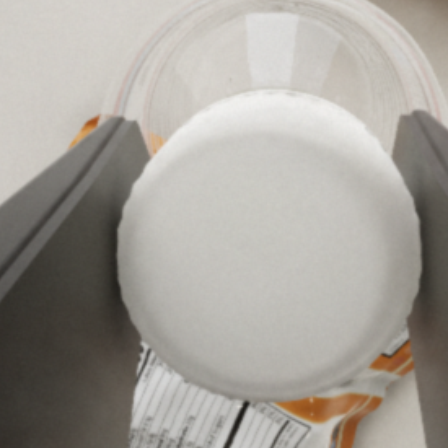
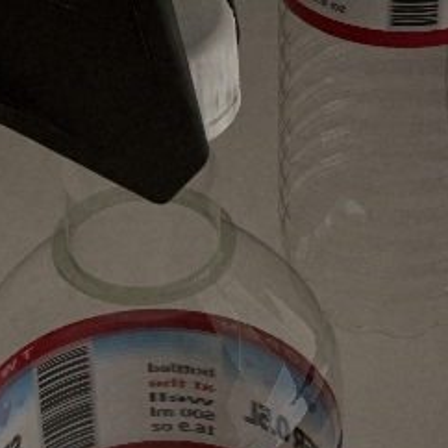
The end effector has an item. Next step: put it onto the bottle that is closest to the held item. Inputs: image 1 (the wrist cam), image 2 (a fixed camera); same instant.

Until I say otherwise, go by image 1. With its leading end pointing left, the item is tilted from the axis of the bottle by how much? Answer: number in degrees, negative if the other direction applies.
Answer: 0
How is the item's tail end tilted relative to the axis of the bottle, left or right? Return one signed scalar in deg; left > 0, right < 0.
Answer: 0
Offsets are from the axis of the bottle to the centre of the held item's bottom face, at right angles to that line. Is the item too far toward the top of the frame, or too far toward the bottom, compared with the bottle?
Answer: Too far toward the top
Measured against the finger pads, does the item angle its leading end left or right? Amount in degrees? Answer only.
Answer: 0°
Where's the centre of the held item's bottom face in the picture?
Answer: (273, 223)
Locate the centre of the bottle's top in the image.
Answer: (273, 191)
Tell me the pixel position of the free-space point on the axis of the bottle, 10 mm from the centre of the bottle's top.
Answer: (273, 206)
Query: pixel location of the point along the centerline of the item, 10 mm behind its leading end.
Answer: (271, 250)
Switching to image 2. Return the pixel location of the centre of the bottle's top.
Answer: (143, 238)
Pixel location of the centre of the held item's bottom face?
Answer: (145, 102)
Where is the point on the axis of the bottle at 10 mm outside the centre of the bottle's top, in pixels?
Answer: (140, 188)
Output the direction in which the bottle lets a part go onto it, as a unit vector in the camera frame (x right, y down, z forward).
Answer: [0.08, 0.74, 0.67]
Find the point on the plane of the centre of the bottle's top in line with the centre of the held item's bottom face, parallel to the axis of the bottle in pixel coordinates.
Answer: (153, 240)
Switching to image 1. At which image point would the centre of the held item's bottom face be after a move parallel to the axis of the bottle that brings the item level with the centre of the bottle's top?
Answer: (275, 180)
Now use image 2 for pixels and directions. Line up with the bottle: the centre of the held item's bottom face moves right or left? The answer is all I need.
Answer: left
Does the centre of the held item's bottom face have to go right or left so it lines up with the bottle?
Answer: left
